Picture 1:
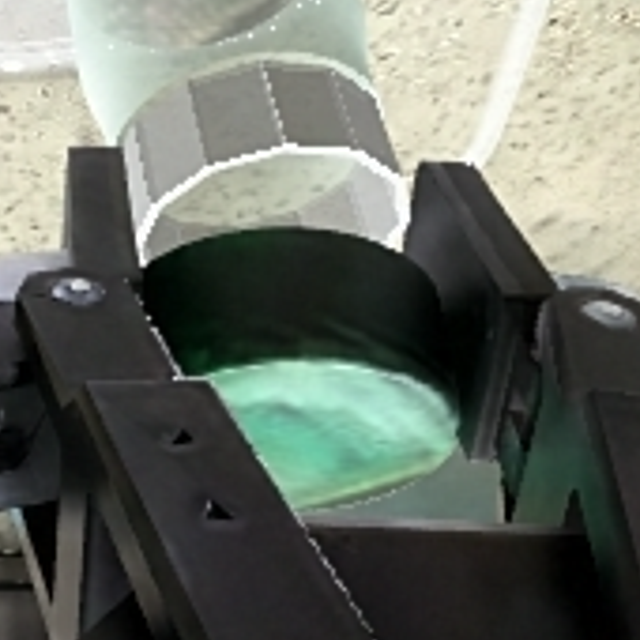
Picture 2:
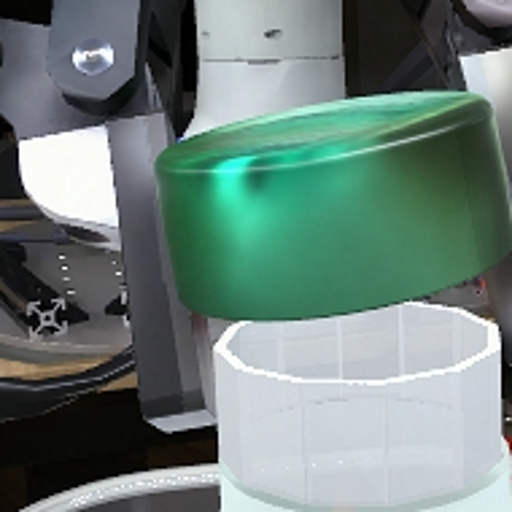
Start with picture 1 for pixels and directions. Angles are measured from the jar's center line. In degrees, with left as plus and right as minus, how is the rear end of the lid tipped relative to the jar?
+7.8°

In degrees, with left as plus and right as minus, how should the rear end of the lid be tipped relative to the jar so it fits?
-7.8°

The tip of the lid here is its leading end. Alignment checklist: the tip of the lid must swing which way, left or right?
left

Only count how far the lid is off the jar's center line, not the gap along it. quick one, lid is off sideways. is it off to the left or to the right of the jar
to the left

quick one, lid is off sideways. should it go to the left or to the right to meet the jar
to the right

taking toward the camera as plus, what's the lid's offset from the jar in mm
-3.1 mm
